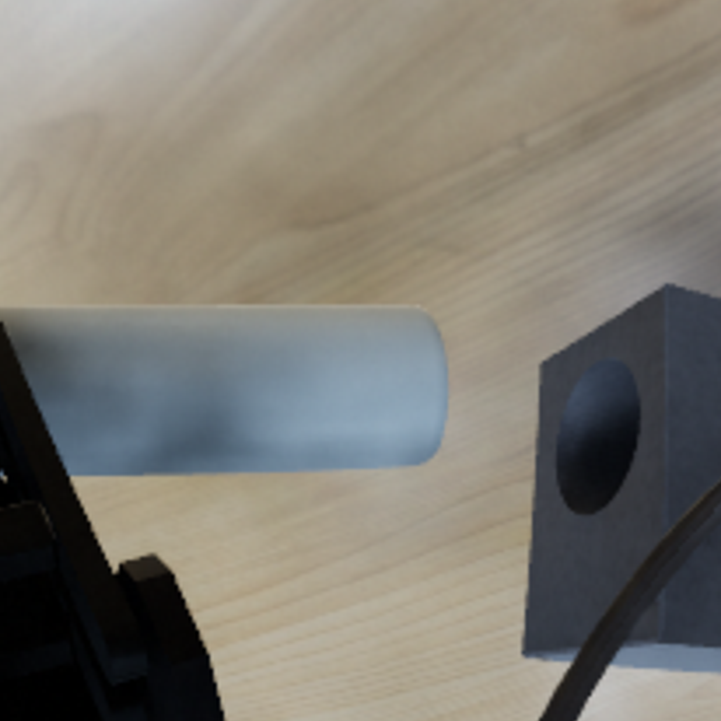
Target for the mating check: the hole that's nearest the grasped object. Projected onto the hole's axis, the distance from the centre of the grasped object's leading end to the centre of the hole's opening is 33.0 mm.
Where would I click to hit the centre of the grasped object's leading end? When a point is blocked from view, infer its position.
(423, 385)
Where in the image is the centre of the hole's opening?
(595, 436)
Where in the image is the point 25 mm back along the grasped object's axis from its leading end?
(259, 389)
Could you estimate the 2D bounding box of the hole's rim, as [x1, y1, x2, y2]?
[556, 358, 640, 514]
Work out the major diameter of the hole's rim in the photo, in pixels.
160
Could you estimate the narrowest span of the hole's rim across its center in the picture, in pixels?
79
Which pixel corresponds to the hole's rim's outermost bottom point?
(578, 514)
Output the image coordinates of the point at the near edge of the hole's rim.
(636, 445)
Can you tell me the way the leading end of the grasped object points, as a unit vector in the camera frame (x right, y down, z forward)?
[0.98, 0.00, 0.22]
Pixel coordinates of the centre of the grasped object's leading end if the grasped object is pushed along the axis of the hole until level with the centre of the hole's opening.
(608, 424)
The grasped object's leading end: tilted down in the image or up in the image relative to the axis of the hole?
up
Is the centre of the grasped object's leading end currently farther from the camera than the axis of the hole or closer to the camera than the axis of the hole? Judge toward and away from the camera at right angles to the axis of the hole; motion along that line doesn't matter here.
closer
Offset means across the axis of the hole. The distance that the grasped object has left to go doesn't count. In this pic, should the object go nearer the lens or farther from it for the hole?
Farther
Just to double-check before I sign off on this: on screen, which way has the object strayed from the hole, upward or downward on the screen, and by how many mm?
Upward, 2.3 mm
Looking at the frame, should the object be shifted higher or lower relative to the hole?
Lower
